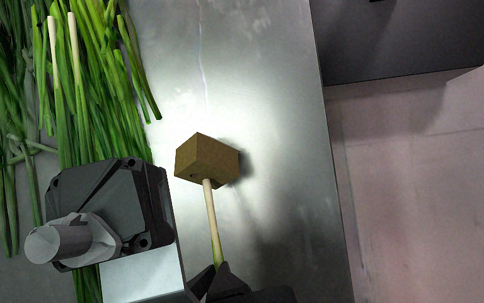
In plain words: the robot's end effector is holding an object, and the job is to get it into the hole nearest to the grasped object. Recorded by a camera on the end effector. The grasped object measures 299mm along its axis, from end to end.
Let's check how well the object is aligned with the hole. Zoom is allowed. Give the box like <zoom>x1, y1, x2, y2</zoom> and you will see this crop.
<zoom>150, 130, 250, 230</zoom>
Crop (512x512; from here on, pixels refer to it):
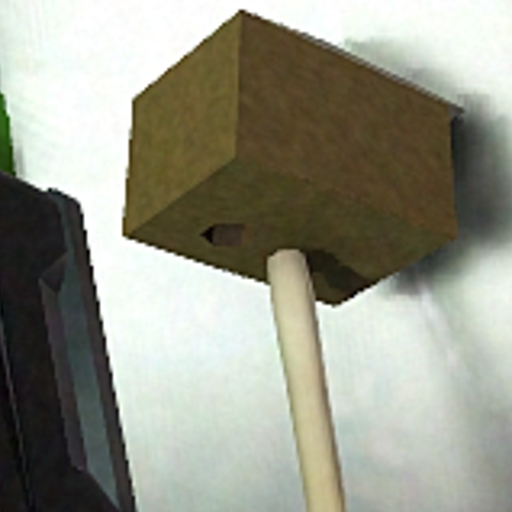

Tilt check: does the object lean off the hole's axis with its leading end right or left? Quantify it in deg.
9° left

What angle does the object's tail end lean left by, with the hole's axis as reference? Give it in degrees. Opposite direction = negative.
-9

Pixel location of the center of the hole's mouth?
(228, 235)

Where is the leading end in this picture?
(284, 250)

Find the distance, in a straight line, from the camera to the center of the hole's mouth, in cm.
23.7 cm

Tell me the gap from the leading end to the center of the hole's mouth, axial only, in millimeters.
3.0

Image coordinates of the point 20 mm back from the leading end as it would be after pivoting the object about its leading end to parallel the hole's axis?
(283, 364)

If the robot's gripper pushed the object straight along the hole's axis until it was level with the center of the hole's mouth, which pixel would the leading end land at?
(284, 234)

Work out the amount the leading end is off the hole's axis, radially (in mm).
9.2

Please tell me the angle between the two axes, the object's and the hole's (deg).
10
